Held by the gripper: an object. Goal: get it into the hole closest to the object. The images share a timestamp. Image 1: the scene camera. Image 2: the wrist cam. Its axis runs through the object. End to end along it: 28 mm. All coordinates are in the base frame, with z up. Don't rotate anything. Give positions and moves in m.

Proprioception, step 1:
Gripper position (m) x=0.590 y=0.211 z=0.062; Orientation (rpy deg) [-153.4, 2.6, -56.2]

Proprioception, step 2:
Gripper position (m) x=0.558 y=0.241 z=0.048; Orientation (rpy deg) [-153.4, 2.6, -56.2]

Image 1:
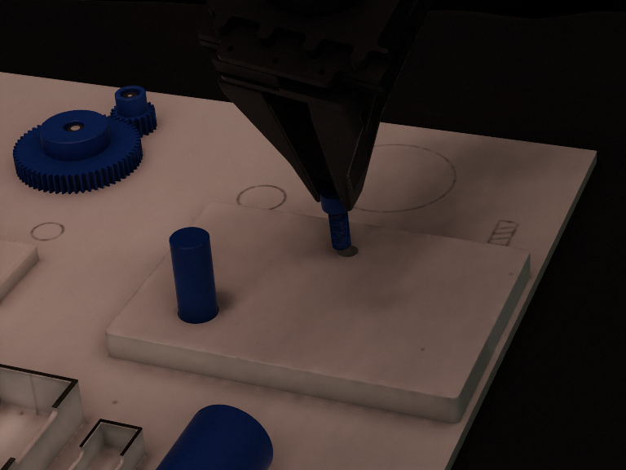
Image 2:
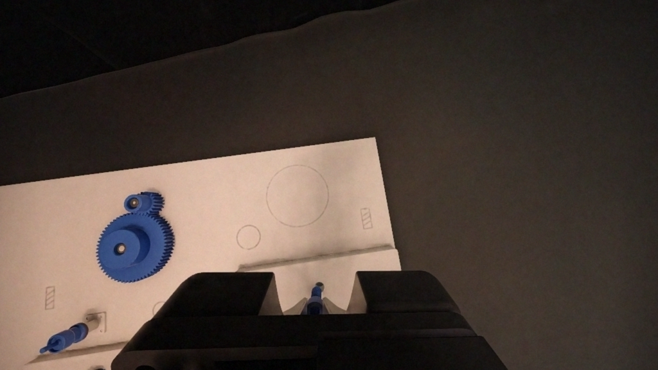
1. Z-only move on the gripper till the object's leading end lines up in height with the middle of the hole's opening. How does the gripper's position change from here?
x=0.000 y=0.000 z=-0.004
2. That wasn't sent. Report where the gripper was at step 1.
x=0.590 y=0.211 z=0.062
